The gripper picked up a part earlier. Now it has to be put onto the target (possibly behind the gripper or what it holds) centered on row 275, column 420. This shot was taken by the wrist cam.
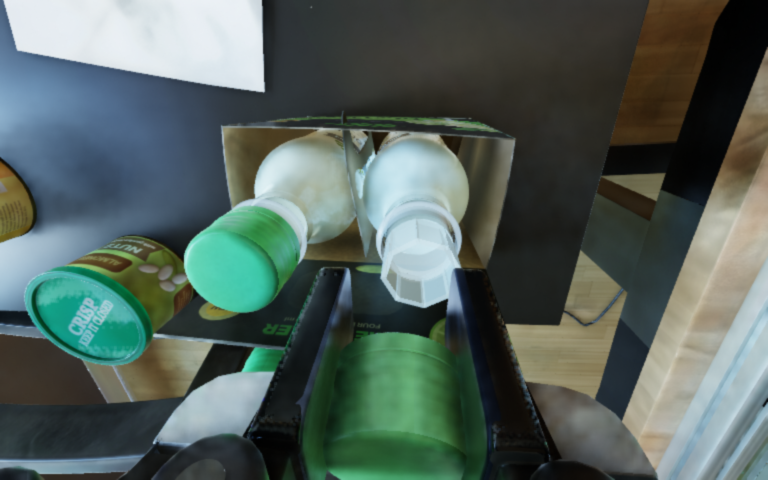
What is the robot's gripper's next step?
Tilt the part's rear end 10.7 deg closer to the camera, pivoting on its leading end. Shift the part 5.7 mm right and 9.8 mm closer to the camera. Then slide it straight on.
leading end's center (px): (397, 371)
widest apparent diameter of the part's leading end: 125 px
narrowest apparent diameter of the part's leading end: 71 px
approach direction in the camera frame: [0.07, -0.43, 0.90]
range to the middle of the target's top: 8.1 cm
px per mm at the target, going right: 3.9
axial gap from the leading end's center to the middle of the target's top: 21.9 mm
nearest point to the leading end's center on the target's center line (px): (425, 335)
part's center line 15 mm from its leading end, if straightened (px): (395, 444)
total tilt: 10.8 deg
